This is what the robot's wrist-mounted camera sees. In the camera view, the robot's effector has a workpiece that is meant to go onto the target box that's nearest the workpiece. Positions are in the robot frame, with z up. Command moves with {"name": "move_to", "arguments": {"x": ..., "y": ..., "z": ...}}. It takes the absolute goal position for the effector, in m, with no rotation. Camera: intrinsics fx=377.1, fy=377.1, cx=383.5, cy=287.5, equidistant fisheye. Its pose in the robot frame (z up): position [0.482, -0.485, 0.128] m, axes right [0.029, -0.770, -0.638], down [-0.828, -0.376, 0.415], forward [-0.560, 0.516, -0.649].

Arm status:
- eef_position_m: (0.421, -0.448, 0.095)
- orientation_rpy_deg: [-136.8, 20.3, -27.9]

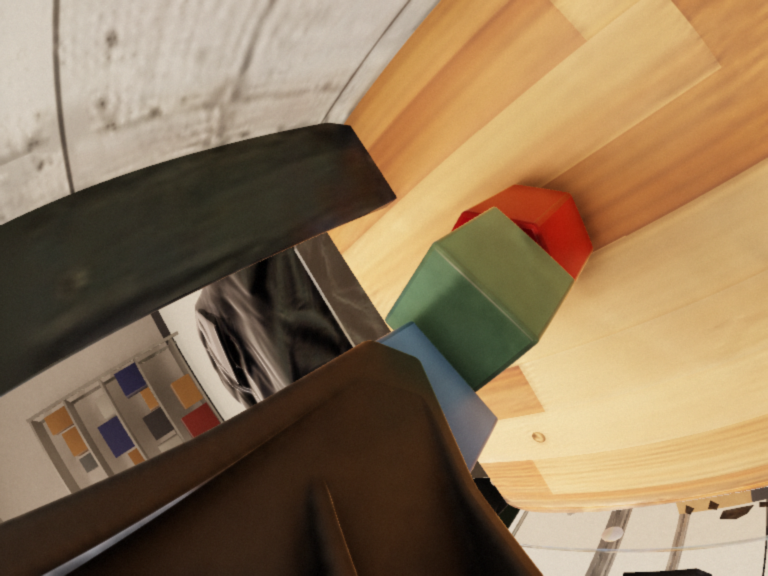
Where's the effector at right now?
(0.421, -0.448, 0.095)

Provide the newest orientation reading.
[-136.8, 20.3, -27.9]

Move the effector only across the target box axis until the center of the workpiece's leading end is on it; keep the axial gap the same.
{"name": "move_to", "arguments": {"x": 0.440, "y": -0.450, "z": 0.095}}
